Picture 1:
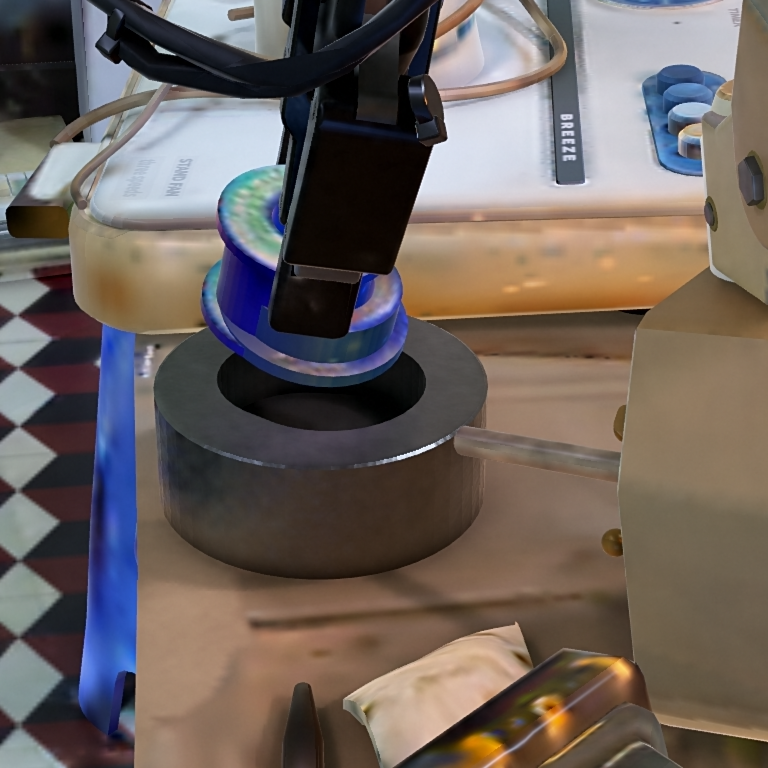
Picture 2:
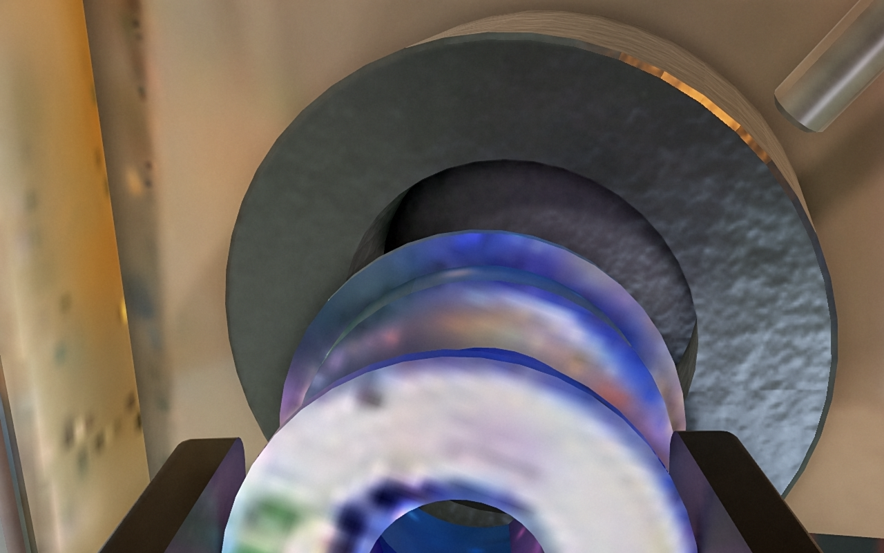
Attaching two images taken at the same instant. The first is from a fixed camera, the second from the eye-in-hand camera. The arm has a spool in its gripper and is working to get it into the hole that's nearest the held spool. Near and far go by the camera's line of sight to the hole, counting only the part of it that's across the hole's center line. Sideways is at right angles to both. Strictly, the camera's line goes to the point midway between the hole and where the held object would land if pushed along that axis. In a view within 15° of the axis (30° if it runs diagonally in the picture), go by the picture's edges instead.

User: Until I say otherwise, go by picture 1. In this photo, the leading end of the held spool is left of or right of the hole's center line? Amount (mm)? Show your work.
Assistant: Leading end at (302, 319), hole at (320, 379)
Gap along the axis ≈ 19.4 mm
Pushed straight in, it lands at (303, 378)
Its miss has a component of 17.7 px left
Scale that way ≈ 3.49 px/mm
Offset = 17.7 / 3.49 = 5.1 mm
Answer: Left, 5.1 mm
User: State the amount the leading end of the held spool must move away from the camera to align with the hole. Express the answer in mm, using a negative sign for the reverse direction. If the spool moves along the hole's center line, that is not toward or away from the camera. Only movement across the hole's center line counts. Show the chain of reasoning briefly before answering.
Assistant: Picture 1: leading end at (302, 319), hole at (320, 379)
Picture 2: leading end at (474, 441), hole at (505, 349)
Let g be the gap along the axis, d the offset away from picture 1's camera, and s the offset to the right in picture 1
s ≈ -5.1 mm
In picture 1 it looks 17.2 mm out along the axis: 0.87 g + 0.5 d = 17.2
In picture 2 it looks 1.4 mm across the axis (right is positive): -0.92 d - 0.4 s = 1.4
Solving: g = 19.4 mm, d = 0.7 mm
Answer: -0.7
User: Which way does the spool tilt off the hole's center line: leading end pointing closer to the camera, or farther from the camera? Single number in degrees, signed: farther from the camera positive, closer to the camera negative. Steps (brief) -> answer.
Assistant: Leading end at (302, 319)
10 mm back along its center line: (309, 292)
If it were straight, that would be at (301, 287)
The difference has a component of 3.5 px closer to the camera
At about 1.64 px/mm, that's 3.5 / 1.64 = 2.1 mm
Its rear end leans asin(2.1 / 10) = 12° that way, so its leading end points farther from the camera
Answer: 12
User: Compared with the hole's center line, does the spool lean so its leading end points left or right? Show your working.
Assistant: Leading end at (302, 319)
10 mm back along its center line: (309, 292)
If it were straight, that would be at (301, 287)
The difference has a component of 7.4 px right
At about 3.58 px/mm, that's 7.4 / 3.58 = 2.1 mm
Its rear end leans asin(2.1 / 10) = 12° that way, so its leading end points left
Answer: Left
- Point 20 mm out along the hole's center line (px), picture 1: (320, 318)
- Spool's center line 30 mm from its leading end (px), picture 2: (471, 530)
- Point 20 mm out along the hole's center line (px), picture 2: (477, 410)
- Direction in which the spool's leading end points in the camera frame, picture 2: [0.04, -0.14, 0.99]
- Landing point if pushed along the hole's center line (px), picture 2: (501, 379)
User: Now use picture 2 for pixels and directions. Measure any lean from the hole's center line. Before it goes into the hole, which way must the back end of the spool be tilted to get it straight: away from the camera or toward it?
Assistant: The back end must be tilted 16° away from the camera.
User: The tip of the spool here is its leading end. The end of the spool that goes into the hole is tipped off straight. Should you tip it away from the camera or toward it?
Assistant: toward
